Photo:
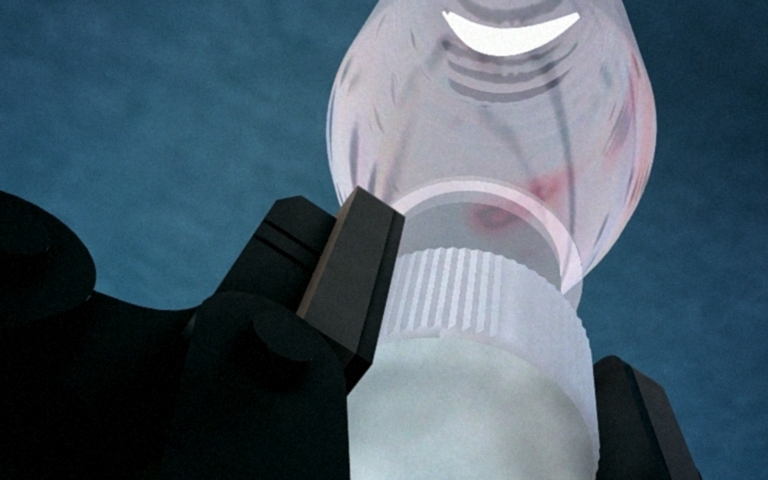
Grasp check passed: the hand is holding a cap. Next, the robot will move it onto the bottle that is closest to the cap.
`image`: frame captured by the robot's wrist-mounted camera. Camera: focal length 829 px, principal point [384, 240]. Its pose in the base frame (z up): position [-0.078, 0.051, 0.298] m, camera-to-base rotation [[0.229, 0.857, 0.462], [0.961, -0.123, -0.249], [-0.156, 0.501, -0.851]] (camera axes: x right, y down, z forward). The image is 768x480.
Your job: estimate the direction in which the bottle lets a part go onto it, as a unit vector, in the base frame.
[0.00, 0.00, -1.00]

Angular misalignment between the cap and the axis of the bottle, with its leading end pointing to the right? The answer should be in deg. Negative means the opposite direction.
0

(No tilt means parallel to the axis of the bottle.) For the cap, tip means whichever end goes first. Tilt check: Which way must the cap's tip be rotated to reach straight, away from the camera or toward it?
The tip must be rotated 3° toward the camera.

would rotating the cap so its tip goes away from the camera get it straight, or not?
no
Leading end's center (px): [456, 361]
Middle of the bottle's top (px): [467, 282]
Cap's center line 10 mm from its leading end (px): [449, 413]
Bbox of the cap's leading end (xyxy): [327, 246, 590, 462]
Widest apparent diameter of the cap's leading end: 265 px
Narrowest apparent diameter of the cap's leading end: 215 px
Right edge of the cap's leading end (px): [589, 380]
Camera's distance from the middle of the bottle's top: 11.9 cm
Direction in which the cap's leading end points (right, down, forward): [0.15, -0.46, 0.87]
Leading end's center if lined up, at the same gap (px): [457, 361]
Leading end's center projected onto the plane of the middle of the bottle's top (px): [466, 282]
